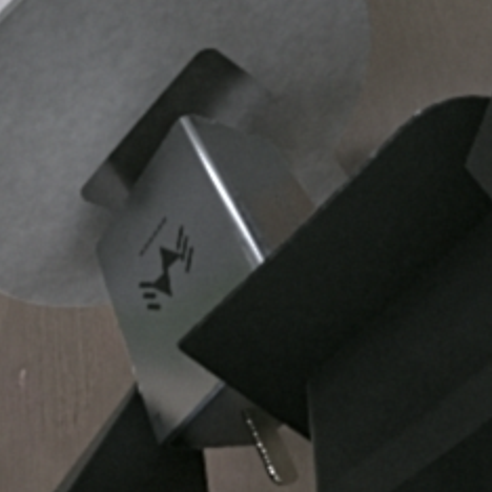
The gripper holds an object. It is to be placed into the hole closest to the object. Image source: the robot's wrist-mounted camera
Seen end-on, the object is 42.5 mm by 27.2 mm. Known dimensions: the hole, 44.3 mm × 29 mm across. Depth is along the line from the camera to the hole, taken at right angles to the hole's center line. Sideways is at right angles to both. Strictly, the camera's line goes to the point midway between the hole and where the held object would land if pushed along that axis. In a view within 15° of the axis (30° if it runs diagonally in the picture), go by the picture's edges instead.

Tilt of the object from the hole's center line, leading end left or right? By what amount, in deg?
7° right

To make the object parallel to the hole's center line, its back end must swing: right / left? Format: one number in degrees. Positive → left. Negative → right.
-7

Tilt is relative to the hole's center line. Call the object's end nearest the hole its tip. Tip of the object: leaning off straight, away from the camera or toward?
Away

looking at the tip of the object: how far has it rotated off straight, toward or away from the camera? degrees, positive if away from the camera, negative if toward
+9°

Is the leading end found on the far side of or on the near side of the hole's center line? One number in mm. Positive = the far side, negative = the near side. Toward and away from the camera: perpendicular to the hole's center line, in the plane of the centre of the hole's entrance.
6.6

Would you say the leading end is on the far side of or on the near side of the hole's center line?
far side

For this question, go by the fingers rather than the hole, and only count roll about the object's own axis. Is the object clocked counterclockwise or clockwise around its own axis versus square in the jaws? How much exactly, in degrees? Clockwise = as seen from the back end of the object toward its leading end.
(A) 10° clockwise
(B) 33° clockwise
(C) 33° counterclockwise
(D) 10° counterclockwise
D

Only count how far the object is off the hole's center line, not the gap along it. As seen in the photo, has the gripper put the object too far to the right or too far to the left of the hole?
It has put it too far to the left.

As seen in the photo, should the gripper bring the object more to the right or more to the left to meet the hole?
It should bring it more to the right.

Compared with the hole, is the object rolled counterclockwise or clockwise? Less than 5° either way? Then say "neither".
counterclockwise

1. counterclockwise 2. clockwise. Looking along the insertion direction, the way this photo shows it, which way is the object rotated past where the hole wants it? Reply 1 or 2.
1
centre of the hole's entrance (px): (178, 143)
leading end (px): (182, 198)
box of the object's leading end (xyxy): [88, 107, 279, 271]
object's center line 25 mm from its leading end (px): (221, 280)
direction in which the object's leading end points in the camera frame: [-0.34, -0.63, 0.70]
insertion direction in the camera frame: [-0.50, -0.64, 0.59]
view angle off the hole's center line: 50°
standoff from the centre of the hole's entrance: 8.3 mm
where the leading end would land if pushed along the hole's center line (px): (166, 175)
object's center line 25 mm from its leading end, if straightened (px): (240, 279)
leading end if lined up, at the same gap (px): (196, 166)
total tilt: 11°
